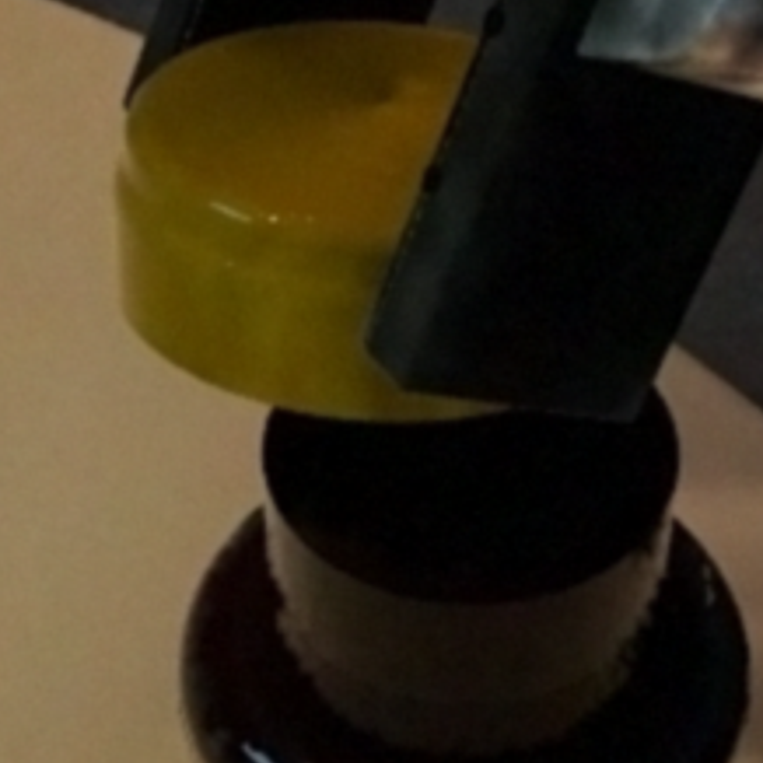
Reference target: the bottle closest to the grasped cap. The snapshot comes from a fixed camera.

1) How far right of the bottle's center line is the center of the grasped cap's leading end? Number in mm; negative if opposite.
-8.2

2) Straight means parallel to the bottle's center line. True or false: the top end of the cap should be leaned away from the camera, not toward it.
False

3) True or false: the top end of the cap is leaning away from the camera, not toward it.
True

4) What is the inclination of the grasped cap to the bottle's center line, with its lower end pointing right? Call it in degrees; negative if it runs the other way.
-5

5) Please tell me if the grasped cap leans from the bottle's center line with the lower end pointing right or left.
left

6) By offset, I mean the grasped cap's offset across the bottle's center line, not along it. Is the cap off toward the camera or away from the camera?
away from the camera

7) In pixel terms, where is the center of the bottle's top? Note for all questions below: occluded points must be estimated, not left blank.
(469, 445)

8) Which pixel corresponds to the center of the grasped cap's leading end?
(366, 286)

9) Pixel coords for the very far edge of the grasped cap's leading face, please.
(365, 173)

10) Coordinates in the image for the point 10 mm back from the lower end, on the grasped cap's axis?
(376, 171)

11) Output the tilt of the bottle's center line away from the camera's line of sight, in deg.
44

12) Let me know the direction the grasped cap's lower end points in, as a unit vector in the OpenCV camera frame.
[-0.04, 0.80, 0.60]

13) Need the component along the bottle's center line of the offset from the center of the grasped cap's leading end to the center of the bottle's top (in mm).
7.9

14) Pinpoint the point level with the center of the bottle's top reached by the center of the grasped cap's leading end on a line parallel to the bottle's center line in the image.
(367, 359)
